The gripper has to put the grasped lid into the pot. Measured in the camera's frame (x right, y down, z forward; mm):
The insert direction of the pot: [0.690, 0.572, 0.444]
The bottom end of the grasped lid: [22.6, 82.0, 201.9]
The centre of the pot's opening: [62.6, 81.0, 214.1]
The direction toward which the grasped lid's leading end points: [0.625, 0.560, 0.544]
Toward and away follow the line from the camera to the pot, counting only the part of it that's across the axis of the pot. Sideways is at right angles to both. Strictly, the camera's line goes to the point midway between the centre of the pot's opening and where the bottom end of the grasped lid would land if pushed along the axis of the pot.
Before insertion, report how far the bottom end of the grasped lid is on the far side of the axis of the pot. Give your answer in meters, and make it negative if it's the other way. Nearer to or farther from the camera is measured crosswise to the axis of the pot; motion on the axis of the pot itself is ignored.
0.008
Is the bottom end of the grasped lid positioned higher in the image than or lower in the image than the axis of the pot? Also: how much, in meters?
lower, 0.025 m
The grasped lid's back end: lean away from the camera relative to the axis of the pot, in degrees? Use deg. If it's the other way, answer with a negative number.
-7
